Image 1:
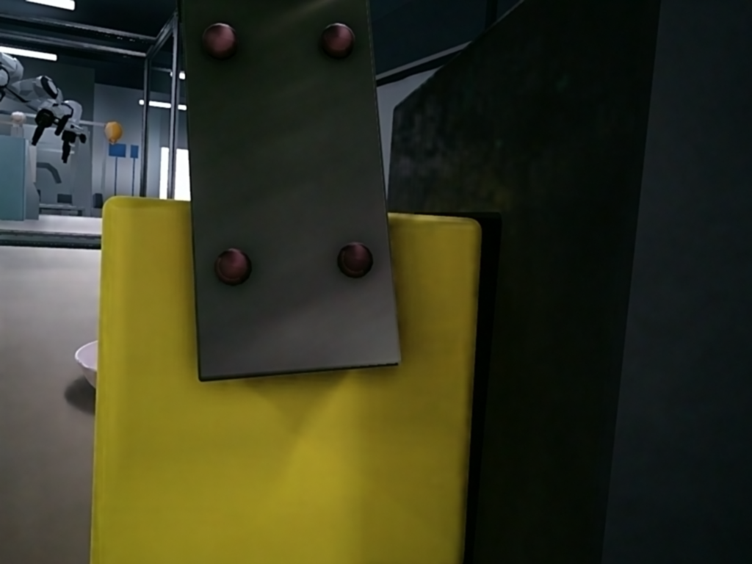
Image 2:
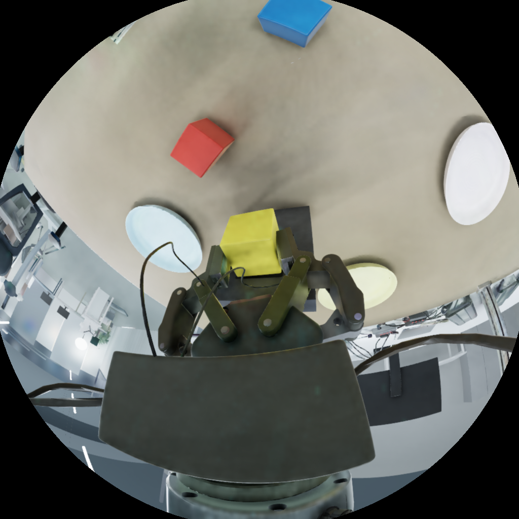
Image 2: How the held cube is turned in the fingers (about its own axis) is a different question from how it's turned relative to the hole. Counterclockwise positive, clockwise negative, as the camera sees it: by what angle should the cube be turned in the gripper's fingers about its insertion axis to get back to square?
10°
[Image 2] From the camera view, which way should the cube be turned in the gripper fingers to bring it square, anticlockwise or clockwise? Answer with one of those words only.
anticlockwise
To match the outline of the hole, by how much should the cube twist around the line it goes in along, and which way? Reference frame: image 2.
Clockwise, 3°.
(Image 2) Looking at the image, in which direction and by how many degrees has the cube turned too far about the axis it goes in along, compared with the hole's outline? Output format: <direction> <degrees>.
counterclockwise 3
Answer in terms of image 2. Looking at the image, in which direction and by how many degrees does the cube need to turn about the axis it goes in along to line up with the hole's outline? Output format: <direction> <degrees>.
clockwise 3
